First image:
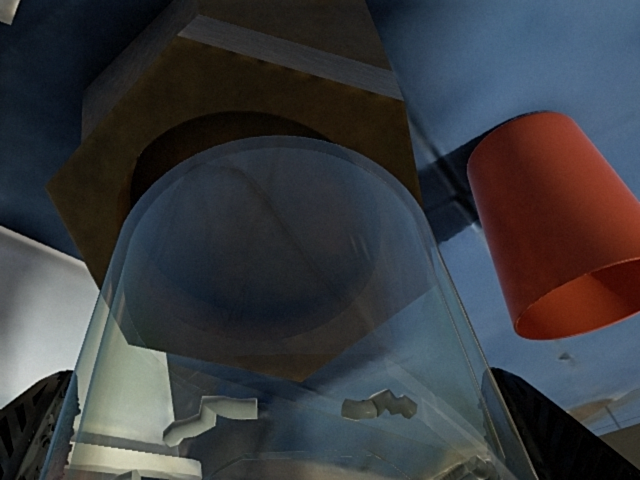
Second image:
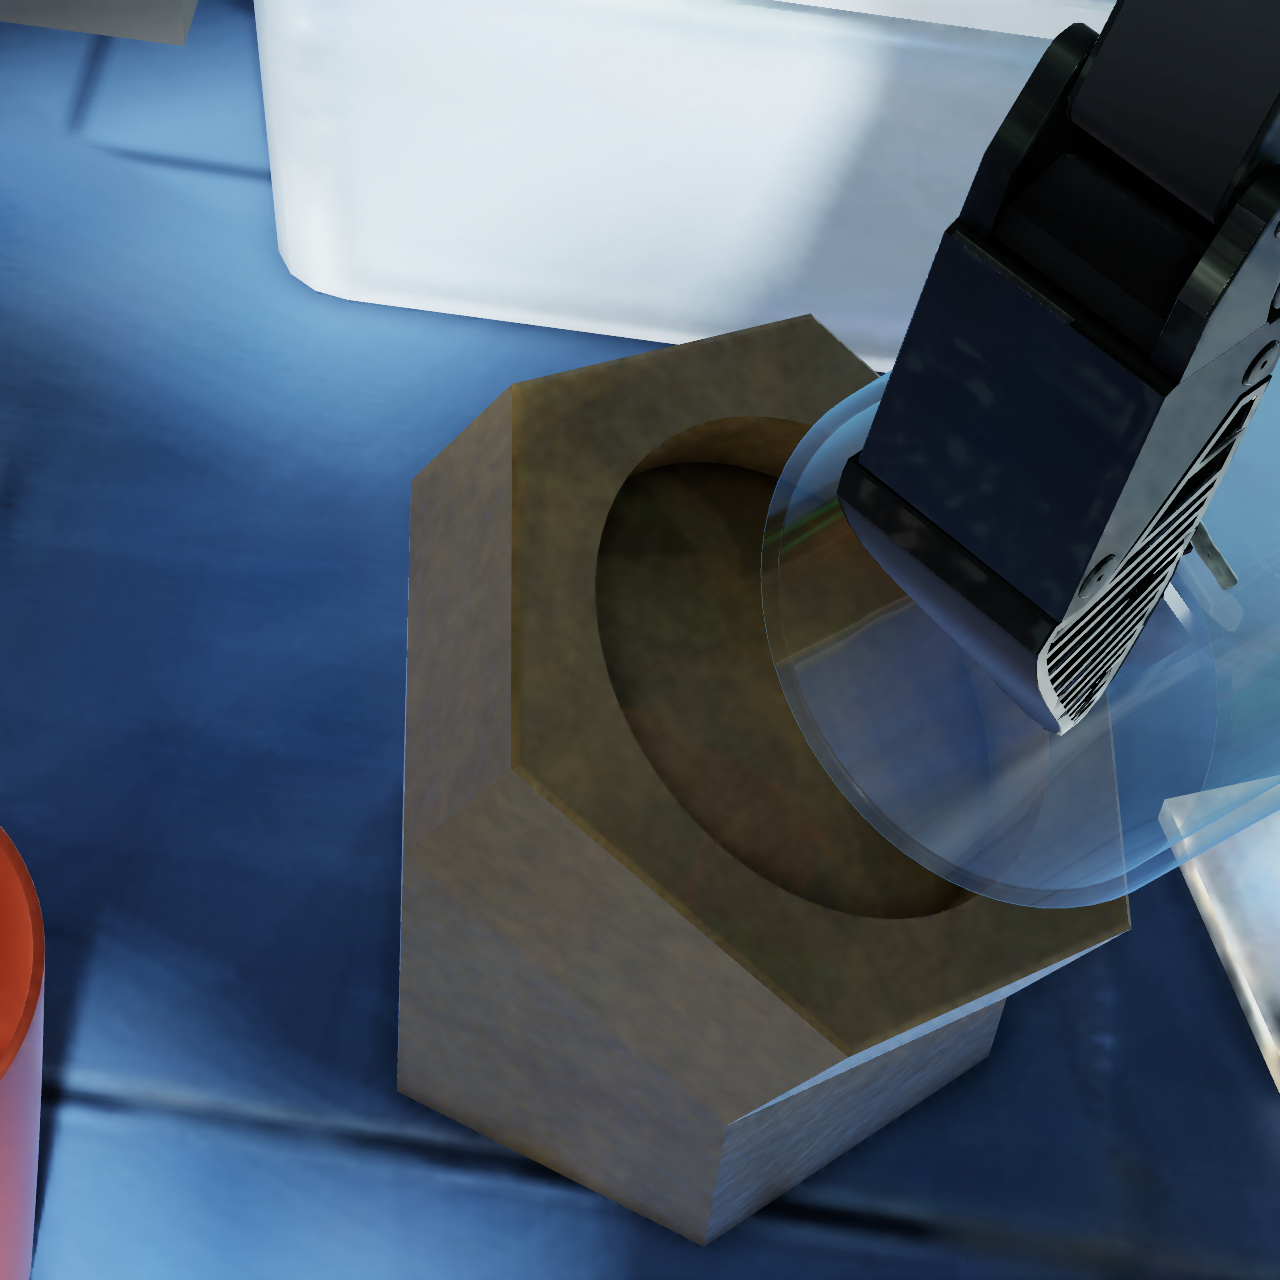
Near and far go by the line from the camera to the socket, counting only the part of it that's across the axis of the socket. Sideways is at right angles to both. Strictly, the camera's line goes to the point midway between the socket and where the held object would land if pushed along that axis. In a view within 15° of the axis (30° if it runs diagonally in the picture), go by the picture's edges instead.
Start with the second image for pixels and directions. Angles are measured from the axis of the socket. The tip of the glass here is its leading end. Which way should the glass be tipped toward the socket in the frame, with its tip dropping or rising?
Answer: dropping
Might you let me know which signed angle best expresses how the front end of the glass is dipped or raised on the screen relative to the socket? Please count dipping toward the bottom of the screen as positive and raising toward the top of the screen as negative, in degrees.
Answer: -2.2°
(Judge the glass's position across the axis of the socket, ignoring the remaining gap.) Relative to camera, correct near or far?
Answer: Far
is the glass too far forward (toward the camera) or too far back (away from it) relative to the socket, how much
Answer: too far forward, 11.1 mm
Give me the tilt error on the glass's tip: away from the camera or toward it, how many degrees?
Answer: Away from the camera, 5.8°
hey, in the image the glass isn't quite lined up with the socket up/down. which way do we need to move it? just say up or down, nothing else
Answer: up
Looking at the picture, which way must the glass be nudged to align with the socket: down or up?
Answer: Up
